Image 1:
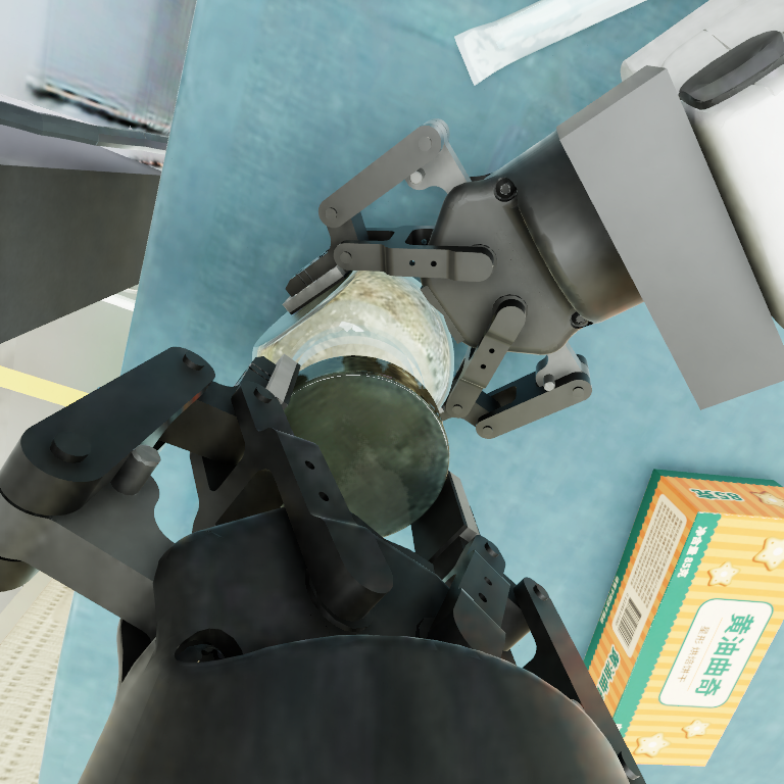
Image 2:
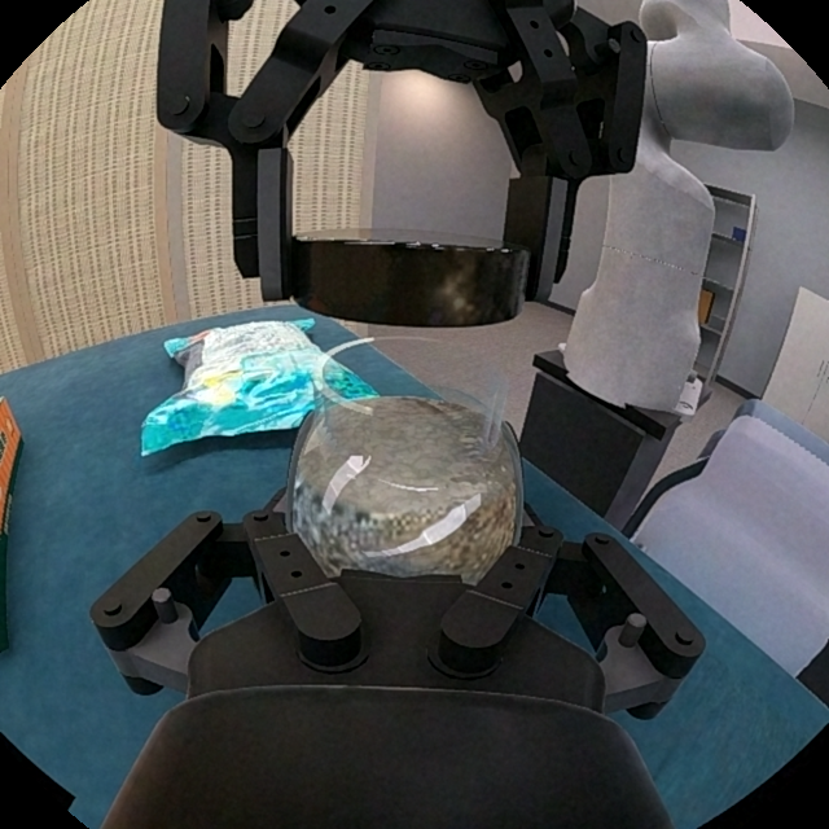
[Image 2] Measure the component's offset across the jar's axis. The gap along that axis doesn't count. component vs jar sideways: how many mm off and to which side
2.4 mm, left
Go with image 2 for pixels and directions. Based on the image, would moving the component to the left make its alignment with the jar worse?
Yes
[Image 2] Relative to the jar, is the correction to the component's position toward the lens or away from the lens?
Toward the lens
